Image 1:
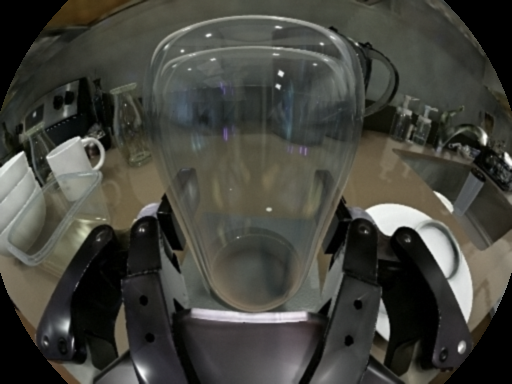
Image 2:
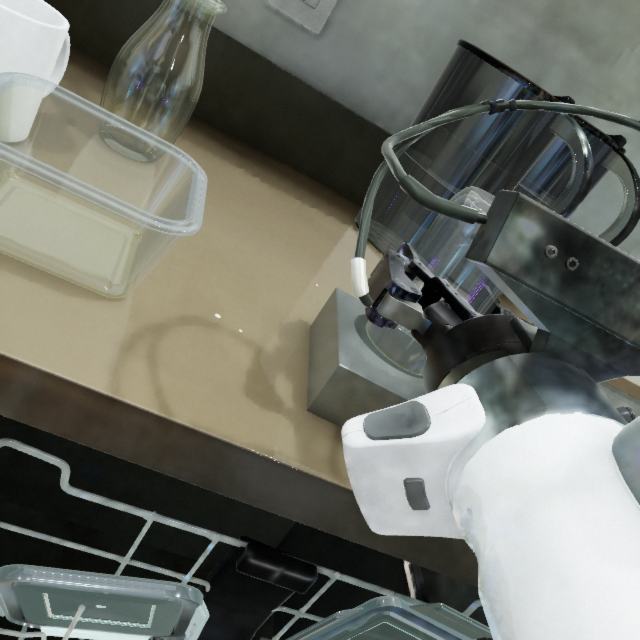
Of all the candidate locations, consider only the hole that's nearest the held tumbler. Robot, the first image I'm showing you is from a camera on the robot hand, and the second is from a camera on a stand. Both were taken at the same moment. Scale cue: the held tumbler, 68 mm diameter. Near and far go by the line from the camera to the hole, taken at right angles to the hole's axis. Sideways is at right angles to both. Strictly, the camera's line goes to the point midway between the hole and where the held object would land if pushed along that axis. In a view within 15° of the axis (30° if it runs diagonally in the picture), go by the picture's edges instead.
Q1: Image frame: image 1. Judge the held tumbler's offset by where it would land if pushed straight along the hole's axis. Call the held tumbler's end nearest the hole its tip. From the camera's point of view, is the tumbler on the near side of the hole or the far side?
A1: The near side.
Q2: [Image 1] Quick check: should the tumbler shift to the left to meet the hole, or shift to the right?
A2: It should shift to the left.
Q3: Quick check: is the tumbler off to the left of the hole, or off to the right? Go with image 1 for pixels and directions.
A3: It's off to the right.
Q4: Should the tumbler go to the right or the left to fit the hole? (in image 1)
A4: It should go to the left.
